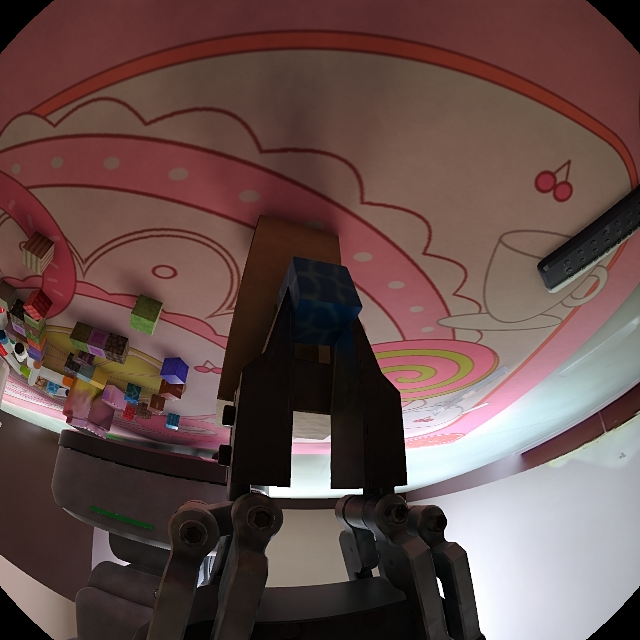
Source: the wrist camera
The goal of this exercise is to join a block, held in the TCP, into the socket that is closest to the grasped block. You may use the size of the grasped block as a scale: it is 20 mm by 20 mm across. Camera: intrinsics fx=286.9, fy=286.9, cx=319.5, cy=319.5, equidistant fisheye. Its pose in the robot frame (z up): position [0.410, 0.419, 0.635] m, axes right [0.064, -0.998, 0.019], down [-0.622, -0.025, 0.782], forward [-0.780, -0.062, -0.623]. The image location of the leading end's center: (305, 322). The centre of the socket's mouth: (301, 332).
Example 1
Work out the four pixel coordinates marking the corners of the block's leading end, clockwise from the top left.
(275, 298), (326, 305), (337, 347), (281, 343)

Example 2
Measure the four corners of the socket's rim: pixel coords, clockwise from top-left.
(274, 303), (328, 315), (330, 364), (268, 353)

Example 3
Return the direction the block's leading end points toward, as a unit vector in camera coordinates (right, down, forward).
[-0.36, 0.65, 0.67]

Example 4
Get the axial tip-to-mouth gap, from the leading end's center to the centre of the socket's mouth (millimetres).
6.1 mm

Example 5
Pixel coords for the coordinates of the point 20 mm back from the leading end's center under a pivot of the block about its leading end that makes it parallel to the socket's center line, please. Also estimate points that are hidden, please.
(326, 283)

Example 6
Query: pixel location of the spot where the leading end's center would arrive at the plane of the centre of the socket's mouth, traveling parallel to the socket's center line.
(300, 332)

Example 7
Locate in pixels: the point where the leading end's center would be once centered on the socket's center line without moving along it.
(306, 323)

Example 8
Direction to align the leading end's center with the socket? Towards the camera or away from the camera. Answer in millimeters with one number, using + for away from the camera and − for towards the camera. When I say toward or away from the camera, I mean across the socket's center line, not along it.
-0.1

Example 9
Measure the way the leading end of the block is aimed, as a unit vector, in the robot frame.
[-0.95, 0.30, 0.09]

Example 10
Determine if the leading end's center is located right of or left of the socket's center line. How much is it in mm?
Left, 0.2 mm

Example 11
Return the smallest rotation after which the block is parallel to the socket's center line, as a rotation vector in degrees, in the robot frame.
[-1, -5, 1]

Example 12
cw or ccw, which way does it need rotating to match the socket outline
cw

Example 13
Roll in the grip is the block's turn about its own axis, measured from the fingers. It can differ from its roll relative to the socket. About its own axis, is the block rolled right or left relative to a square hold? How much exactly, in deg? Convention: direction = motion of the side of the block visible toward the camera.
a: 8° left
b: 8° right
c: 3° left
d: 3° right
b

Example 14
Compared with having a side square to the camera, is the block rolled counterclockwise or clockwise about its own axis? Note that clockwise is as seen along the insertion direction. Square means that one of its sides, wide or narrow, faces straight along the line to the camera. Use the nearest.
Counterclockwise

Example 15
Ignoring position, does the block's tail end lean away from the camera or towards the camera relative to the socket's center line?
Away

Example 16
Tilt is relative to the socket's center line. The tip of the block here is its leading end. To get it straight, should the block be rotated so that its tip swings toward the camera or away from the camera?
Away from the camera
